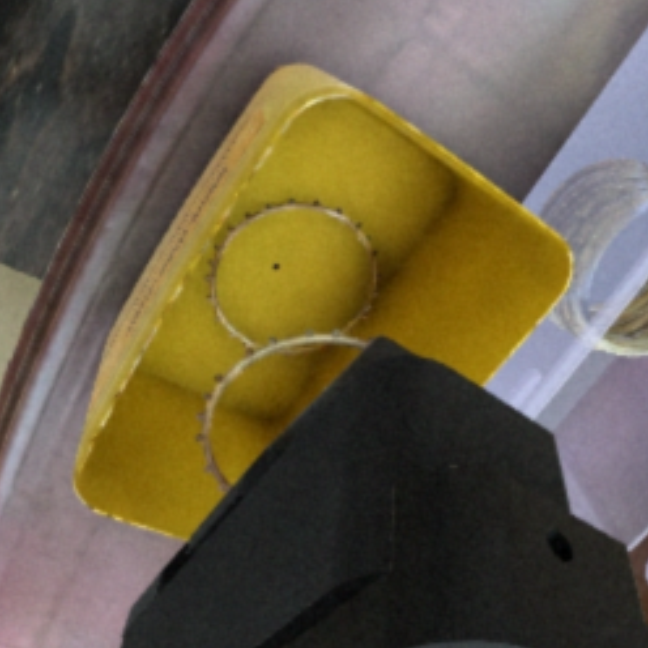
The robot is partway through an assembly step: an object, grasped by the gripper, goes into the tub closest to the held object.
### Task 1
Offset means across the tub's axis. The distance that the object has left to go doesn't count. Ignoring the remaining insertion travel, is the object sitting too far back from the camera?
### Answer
Yes.

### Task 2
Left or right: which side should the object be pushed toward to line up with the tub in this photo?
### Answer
right

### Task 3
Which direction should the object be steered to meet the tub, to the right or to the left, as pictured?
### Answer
It should be steered to the right.

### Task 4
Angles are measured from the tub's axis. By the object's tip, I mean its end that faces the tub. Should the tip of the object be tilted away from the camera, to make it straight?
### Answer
No

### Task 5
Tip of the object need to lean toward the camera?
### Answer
Yes

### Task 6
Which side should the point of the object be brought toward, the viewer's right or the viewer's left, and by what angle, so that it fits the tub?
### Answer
The viewer's left, 6°

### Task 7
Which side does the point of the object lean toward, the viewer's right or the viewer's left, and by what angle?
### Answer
The viewer's right, 6°
